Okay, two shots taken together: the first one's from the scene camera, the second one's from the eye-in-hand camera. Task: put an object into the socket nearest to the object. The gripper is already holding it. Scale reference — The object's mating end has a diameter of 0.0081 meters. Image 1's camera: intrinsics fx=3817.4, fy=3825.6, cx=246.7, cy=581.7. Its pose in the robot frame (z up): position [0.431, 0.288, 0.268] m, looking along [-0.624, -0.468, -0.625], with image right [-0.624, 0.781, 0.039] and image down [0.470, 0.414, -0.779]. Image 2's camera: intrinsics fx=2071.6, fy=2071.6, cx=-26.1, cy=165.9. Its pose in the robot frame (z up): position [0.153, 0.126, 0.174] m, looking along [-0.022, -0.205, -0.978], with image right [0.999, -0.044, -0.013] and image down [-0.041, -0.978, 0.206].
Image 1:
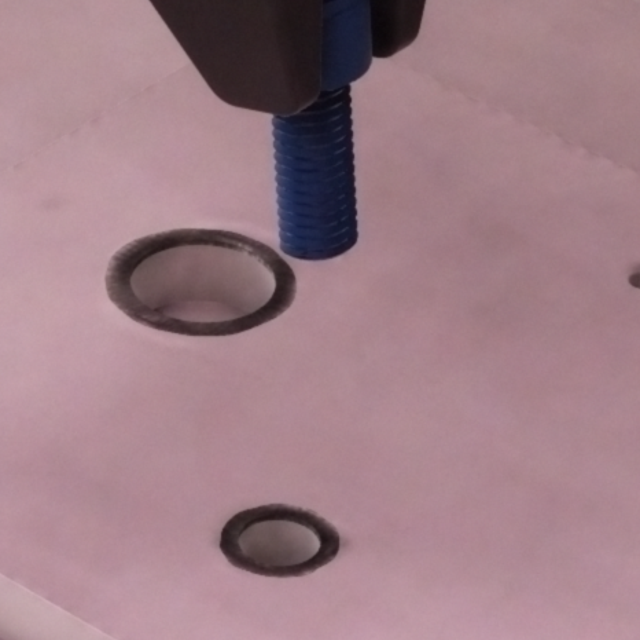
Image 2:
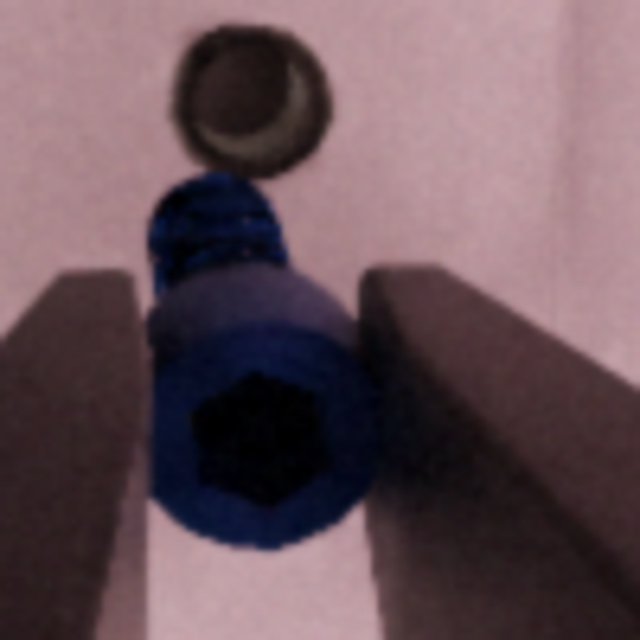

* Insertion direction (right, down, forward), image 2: [0.01, -0.21, 0.98]
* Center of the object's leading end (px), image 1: (318,243)
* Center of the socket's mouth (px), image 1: (279,540)
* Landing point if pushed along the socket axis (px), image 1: (303,506)
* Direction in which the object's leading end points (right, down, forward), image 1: [0.06, 0.84, 0.55]
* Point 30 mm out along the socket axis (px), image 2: (304,185)
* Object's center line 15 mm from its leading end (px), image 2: (235,331)
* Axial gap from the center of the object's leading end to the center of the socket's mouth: 34.2 mm
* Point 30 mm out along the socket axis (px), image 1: (292,309)
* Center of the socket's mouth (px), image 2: (249,103)

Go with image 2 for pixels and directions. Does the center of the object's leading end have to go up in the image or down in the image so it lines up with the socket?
Up

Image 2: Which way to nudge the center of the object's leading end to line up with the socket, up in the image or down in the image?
Up
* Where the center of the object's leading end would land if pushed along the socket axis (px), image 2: (168,127)

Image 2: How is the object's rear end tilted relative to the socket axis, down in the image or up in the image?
Down

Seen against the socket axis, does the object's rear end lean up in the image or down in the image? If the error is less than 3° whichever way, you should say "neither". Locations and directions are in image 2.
Down
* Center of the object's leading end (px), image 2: (212,231)

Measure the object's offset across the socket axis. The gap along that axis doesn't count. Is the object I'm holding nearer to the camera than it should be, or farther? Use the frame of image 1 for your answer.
It's farther than it should be.

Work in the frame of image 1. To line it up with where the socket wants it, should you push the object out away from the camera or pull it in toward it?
Pull in
